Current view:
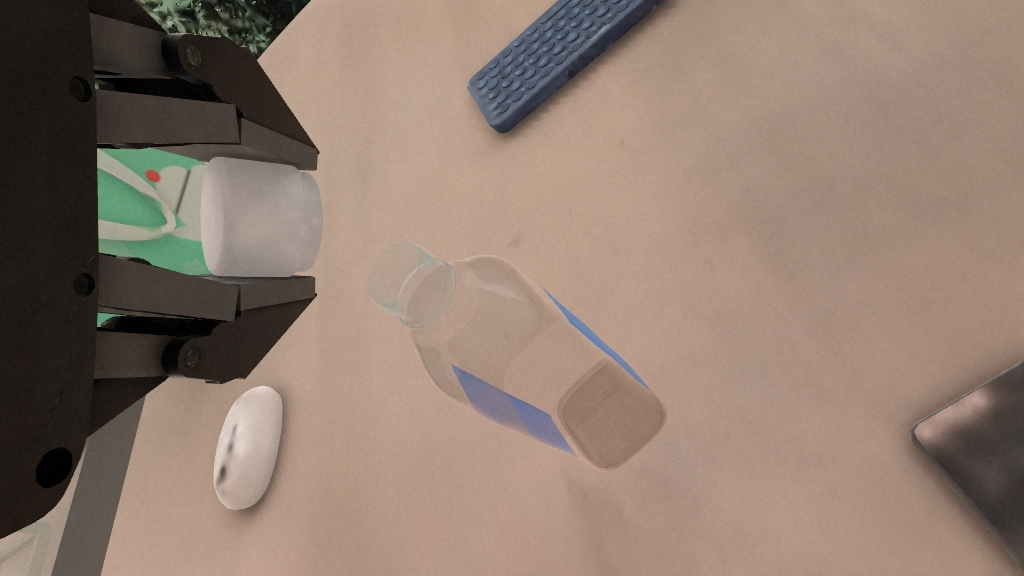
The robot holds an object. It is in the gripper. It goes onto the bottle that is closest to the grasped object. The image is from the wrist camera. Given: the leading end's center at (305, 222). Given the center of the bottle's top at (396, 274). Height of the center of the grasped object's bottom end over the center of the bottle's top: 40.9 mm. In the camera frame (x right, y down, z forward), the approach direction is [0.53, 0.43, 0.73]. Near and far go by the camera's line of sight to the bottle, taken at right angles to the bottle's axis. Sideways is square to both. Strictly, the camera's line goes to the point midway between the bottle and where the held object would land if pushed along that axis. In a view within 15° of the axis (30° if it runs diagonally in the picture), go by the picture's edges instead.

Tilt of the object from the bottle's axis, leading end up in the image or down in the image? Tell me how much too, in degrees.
Up, 29°

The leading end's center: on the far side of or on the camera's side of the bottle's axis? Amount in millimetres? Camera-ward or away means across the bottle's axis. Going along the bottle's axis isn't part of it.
Camera's side, 5.1 mm

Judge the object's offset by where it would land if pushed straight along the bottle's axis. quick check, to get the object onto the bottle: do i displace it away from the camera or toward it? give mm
away from the camera, 5.1 mm

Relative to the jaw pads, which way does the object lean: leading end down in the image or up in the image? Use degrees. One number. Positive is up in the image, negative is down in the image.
0

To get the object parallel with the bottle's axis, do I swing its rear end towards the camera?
Yes
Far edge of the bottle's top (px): (378, 262)
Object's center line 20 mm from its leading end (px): (229, 217)
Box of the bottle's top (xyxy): [369, 241, 424, 307]
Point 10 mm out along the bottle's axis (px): (376, 261)
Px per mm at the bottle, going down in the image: 2.8
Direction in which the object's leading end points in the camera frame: [0.76, -0.01, 0.65]
